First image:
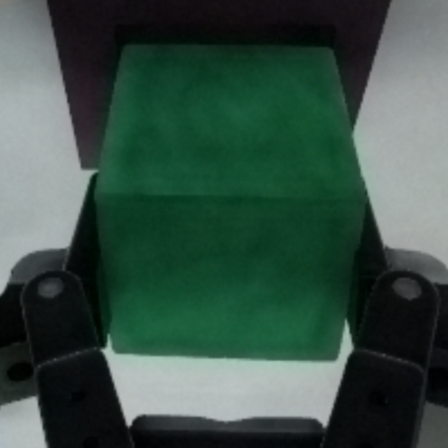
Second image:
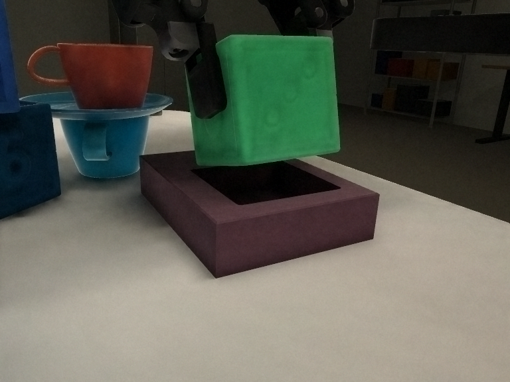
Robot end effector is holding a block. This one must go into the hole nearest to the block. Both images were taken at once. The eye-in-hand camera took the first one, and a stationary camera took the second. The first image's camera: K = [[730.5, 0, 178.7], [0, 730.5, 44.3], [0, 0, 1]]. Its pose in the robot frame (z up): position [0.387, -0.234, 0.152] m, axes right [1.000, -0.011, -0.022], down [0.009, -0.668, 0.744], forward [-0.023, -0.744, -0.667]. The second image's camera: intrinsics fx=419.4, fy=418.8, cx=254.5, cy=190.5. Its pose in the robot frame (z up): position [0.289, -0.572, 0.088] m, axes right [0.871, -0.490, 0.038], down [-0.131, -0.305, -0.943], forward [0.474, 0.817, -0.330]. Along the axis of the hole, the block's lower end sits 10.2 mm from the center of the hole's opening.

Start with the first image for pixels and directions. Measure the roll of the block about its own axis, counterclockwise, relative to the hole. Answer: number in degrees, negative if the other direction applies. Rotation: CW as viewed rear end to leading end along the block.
+1
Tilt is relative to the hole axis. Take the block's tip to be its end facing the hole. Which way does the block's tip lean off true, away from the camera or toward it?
Away
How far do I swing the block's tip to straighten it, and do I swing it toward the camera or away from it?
15°, toward the camera
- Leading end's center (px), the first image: [224, 124]
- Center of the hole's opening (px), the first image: [221, 94]
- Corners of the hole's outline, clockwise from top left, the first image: [112, 23], [338, 25], [310, 152], [127, 150]
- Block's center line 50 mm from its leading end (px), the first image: [224, 272]
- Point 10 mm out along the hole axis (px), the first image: [222, 123]
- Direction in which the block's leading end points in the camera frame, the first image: [0.05, -0.55, 0.83]
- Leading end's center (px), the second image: [265, 159]
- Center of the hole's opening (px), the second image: [262, 178]
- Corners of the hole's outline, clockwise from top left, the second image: [188, 169], [279, 159], [343, 188], [238, 205]
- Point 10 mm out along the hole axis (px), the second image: [263, 159]
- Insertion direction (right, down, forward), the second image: [-0.04, 0.94, 0.33]
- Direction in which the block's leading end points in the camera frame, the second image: [0.11, 0.99, 0.13]
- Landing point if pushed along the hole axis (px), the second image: [264, 178]
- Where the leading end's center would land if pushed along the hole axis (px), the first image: [224, 95]
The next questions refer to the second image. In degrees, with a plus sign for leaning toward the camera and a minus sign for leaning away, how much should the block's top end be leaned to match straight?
+12°
